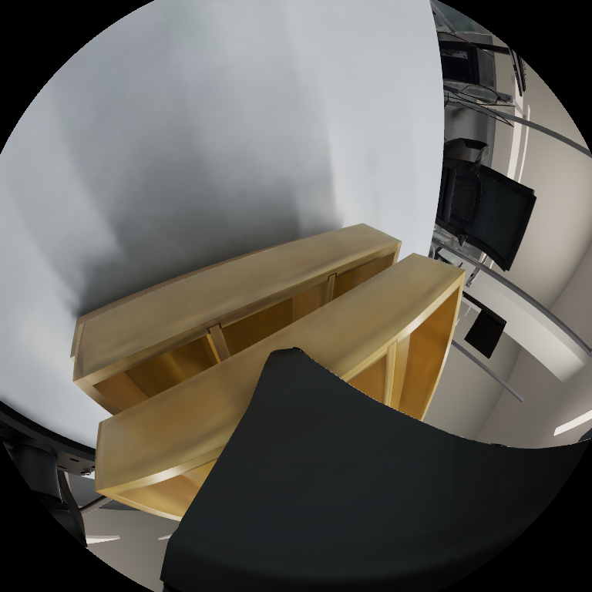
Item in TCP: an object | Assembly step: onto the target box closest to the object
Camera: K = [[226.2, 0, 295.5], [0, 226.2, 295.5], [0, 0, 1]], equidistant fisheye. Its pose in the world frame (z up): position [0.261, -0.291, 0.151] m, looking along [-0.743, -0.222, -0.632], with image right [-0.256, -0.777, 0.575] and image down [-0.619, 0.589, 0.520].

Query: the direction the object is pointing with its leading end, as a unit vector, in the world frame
[-0.25, -0.02, -0.97]
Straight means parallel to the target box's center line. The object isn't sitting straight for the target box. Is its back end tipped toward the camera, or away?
Toward
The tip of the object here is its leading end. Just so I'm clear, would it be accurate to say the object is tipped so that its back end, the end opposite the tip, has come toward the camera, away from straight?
Yes
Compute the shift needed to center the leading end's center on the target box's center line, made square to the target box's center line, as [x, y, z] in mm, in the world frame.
[11.0, 3.1, 0.0]
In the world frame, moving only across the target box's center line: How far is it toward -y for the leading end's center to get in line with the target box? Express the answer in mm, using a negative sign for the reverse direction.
-3
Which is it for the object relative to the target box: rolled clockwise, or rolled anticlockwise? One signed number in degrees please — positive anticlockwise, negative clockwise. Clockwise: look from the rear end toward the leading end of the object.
8
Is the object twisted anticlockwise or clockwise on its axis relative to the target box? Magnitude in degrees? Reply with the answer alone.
anticlockwise, 8°
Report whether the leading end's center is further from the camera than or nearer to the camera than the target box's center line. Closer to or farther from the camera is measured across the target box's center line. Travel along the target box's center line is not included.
further
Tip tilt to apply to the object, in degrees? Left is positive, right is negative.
+2°
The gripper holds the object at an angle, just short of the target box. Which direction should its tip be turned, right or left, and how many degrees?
Left, 2 degrees
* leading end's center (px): (319, 437)
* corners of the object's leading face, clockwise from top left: (98, 422), (413, 252), (394, 422), (265, 506)
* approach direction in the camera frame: [-0.57, -0.52, 0.63]
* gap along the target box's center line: 40 mm
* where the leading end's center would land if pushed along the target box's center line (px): (292, 404)
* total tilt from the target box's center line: 15°
